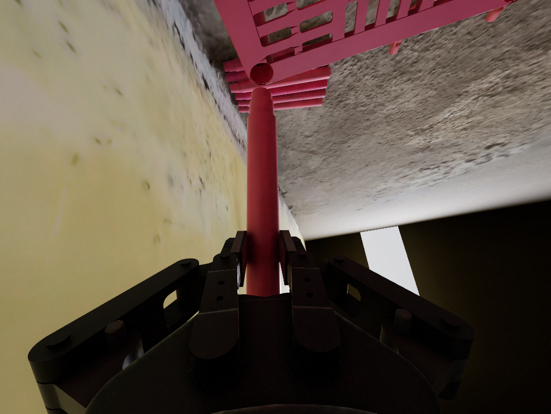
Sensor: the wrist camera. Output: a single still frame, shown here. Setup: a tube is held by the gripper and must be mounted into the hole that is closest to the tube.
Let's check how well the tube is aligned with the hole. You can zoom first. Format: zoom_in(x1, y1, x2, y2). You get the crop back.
zoom_in(200, 20, 350, 170)
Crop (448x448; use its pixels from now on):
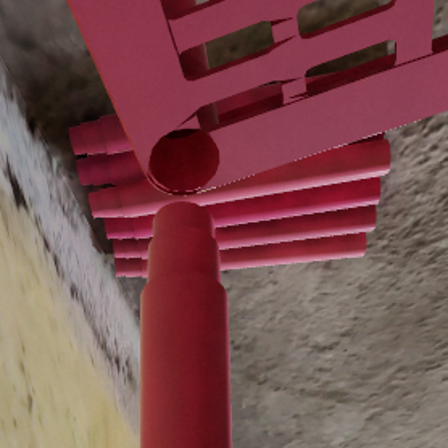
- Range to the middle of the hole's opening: 22.7 cm
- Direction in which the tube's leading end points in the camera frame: [-0.02, -0.98, 0.22]
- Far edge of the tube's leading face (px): (187,246)
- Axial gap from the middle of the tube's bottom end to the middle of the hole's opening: 23.4 mm
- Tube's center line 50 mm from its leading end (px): (185,382)
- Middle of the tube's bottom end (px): (183,224)
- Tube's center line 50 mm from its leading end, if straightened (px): (206,373)
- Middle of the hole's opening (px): (184,161)
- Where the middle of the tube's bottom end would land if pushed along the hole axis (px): (174,162)
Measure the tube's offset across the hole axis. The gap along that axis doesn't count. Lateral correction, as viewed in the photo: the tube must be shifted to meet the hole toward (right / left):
Right
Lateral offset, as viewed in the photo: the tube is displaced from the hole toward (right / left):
Left
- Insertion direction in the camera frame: [-0.14, -0.95, 0.28]
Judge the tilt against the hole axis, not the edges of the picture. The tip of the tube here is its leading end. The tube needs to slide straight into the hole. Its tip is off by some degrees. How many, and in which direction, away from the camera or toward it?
3.6 degrees, toward the camera.
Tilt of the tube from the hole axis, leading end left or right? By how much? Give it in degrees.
Right, 7.0°
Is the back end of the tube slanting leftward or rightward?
It slants leftward.
